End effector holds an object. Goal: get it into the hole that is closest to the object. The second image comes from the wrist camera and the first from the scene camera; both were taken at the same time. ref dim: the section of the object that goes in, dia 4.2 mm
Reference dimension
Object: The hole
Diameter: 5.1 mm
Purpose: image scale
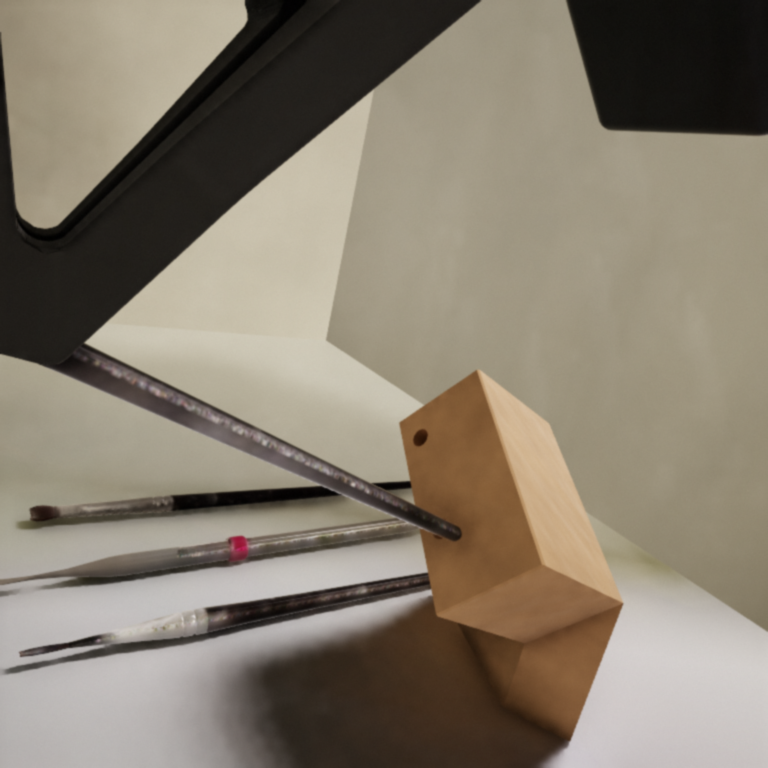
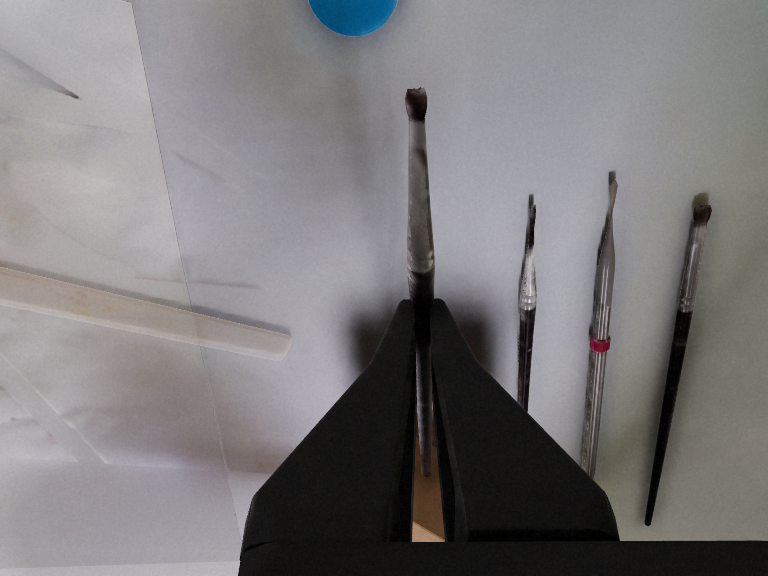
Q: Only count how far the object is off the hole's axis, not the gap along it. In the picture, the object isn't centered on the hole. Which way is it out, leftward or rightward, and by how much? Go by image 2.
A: Leftward, 6 mm
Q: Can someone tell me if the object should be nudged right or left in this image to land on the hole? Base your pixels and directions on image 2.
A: It should be nudged right.
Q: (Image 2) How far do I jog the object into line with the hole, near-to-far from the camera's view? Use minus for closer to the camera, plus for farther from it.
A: +3 mm
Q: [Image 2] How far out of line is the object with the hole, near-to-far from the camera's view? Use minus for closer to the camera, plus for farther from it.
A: -3 mm
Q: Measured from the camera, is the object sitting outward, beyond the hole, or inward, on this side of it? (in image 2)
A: Inward
